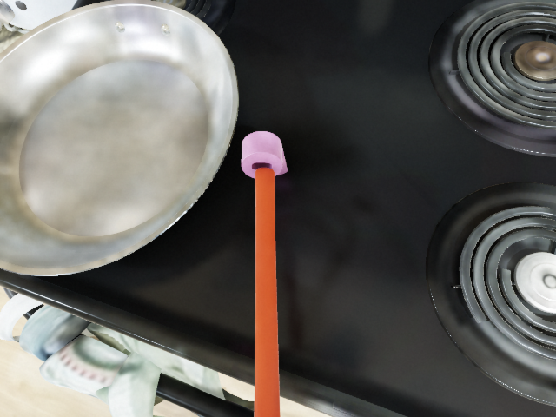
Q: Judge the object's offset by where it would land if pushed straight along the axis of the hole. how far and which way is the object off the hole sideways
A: 2 mm right

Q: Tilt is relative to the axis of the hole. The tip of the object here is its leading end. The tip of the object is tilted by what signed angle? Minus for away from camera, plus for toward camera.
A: -5°
